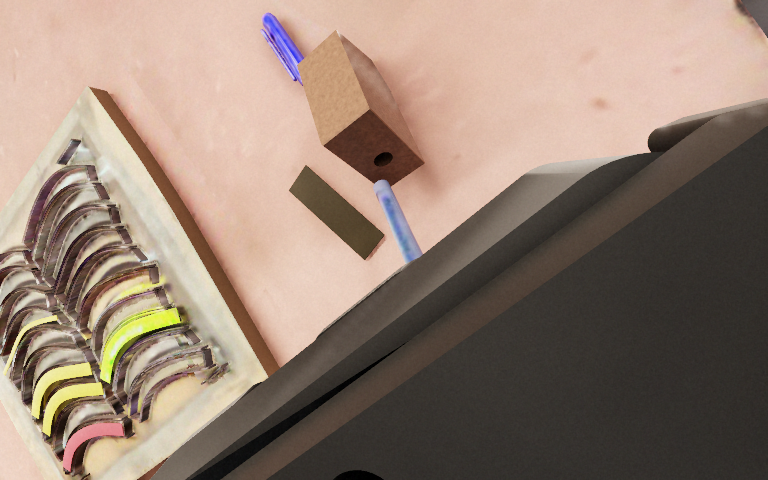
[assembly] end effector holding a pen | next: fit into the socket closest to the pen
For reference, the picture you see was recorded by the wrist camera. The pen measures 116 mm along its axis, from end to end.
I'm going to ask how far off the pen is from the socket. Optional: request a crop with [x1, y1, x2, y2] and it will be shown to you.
[330, 120, 450, 240]
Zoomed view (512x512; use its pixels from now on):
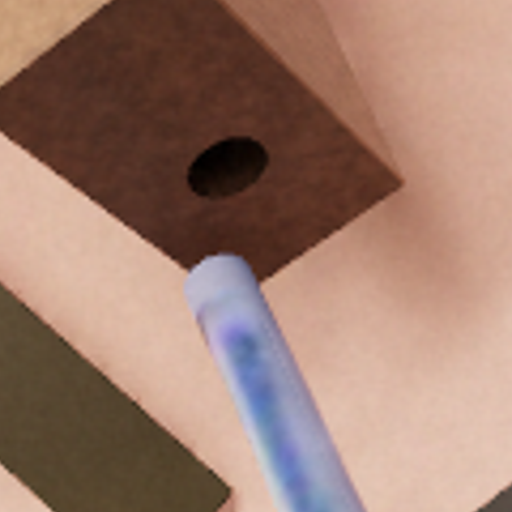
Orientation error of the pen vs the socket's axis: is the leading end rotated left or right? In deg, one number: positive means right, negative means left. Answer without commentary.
-3
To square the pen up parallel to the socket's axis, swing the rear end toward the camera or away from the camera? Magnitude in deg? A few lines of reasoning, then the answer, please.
If it were straight, the pen would be seen about 52° from end-on
It's seen about 41° from end-on
Its rear end leans 52 - 41 = 11° toward the camera, so its leading end points away from the camera
=> 11 degrees away
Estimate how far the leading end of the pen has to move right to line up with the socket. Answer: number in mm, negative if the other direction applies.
5.3
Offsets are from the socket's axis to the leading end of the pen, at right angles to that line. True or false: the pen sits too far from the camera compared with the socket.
True
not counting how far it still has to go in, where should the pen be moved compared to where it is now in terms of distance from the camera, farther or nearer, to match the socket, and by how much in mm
nearer, 9.9 mm
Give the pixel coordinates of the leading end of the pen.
(218, 284)
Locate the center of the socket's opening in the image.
(227, 168)
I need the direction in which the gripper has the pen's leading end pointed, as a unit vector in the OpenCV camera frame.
[-0.29, -0.69, 0.66]
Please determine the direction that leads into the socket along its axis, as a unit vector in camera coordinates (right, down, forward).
[-0.29, -0.81, 0.51]
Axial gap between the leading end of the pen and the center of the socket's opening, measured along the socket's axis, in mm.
5.5 mm
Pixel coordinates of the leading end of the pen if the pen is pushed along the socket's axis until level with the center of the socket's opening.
(203, 246)
